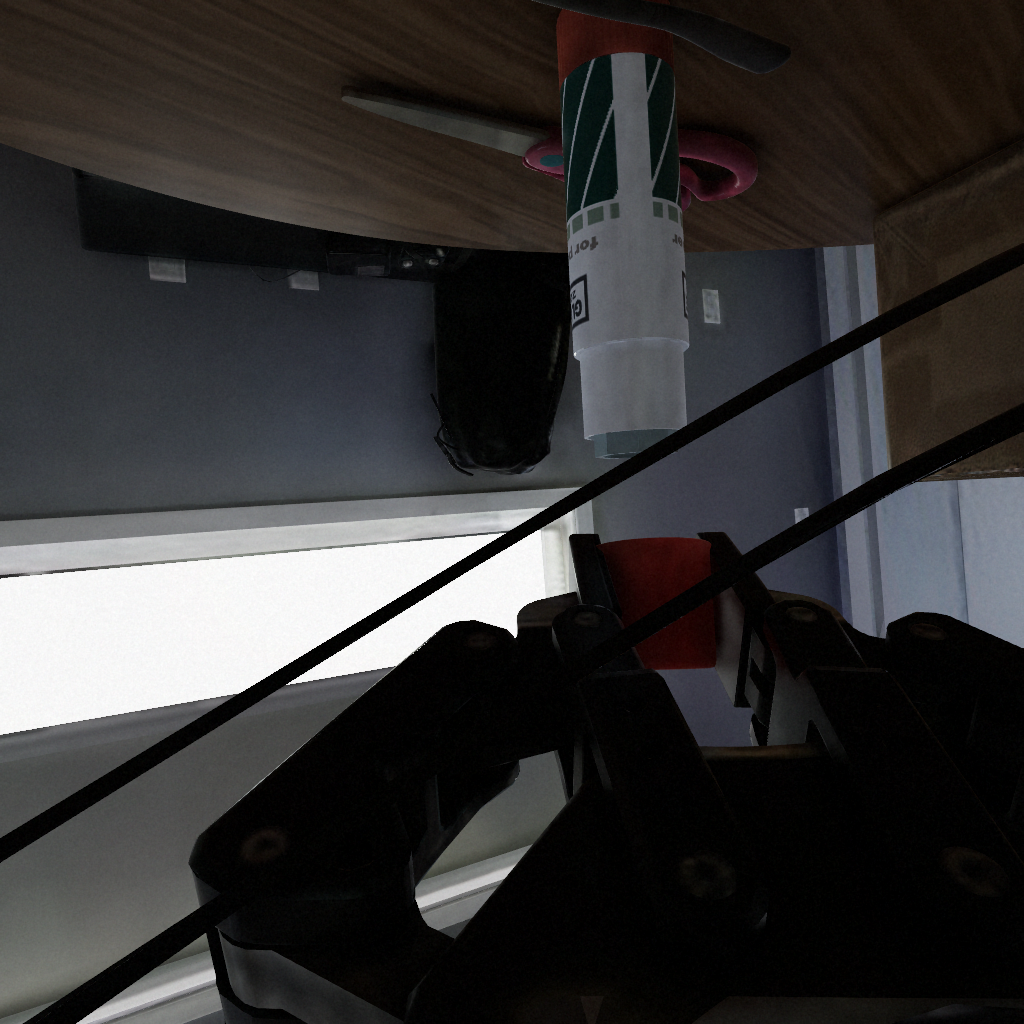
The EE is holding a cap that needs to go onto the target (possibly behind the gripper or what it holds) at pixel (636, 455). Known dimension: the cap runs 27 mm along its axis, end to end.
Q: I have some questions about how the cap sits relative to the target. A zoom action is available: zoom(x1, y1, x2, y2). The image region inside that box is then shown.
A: zoom(450, 420, 800, 770)
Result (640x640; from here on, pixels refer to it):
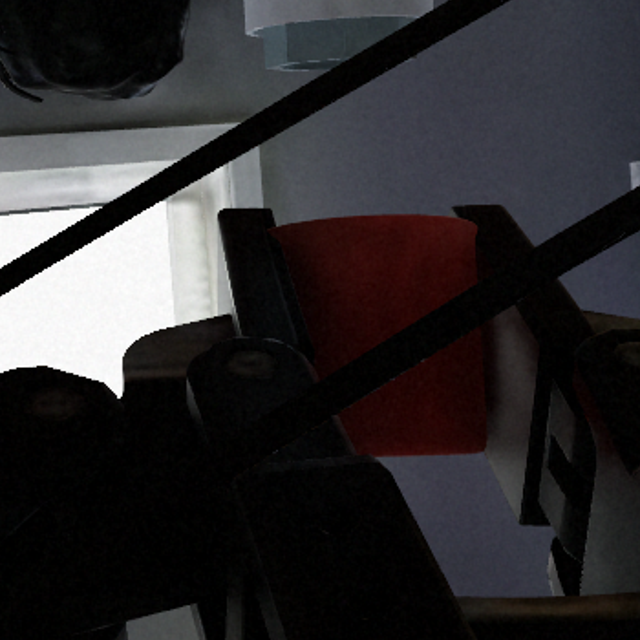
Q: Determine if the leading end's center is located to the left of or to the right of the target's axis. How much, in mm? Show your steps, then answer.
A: Leading end at [365, 231], target at [340, 64]
Gap along the axis ≈ 21.0 mm
Pushed straight on, it lands at [356, 59]
Its miss has a component of 16.4 px to the right
Scale that way ≈ 8.19 px/mm
Offset = 16.4 / 8.19 = 2.0 mm
Answer: right, 2.0 mm
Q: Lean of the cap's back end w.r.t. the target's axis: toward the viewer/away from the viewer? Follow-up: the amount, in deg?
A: toward, 11°
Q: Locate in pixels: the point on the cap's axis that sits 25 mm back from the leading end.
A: [378, 441]
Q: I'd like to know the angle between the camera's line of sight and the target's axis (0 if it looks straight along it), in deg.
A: 86°
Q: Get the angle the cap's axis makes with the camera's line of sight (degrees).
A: 82°
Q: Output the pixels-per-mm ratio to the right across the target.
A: 8.0
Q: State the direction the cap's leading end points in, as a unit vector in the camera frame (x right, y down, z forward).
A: [-0.02, -0.98, 0.20]
